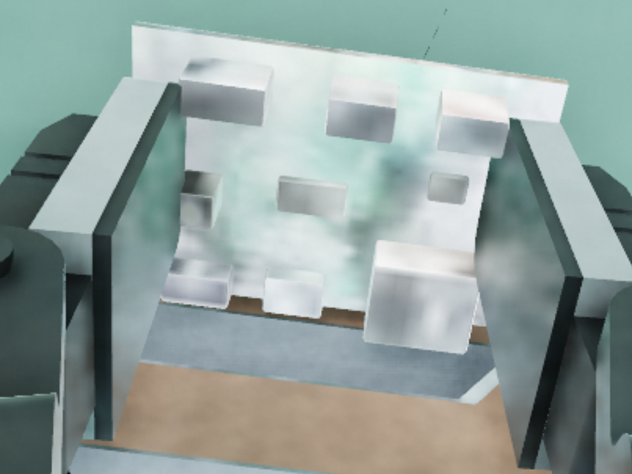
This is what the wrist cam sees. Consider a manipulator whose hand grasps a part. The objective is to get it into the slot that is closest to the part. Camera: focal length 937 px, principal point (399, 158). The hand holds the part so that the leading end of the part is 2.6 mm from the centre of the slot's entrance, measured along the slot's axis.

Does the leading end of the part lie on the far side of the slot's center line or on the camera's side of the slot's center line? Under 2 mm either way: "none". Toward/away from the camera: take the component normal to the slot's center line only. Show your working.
Leading end at (320, 319), slot at (300, 349)
Gap along the axis ≈ 2.6 mm
Pushed straight in, it lands at (318, 334)
Its miss has a component of 16.6 px away from the camera
Scale that way ≈ 4.65 px/mm
Offset = 16.6 / 4.65 = 3.6 mm
Answer: Far side
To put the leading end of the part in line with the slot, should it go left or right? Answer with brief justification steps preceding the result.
Leading end at (320, 319), slot at (300, 349)
Gap along the axis ≈ 2.6 mm
Pushed straight in, it lands at (318, 334)
Its miss has a component of 16.2 px right
Scale that way ≈ 7.37 px/mm
Offset = 16.2 / 7.37 = 2.2 mm
Answer: Left
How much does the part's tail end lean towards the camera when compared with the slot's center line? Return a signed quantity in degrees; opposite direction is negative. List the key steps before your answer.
If it were straight, the part would be seen about 53° from end-on
It's seen about 50° from end-on
Its tail end leans 53 - 50 = 3° towards the camera, so its leading end points away from the camera
Answer: 3
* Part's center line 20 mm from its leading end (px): (335, 197)
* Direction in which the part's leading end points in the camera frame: [-0.13, 0.86, 0.50]
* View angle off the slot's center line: 51 degrees
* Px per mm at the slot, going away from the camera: 4.8
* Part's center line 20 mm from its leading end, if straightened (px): (336, 192)
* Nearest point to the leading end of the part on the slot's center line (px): (302, 334)
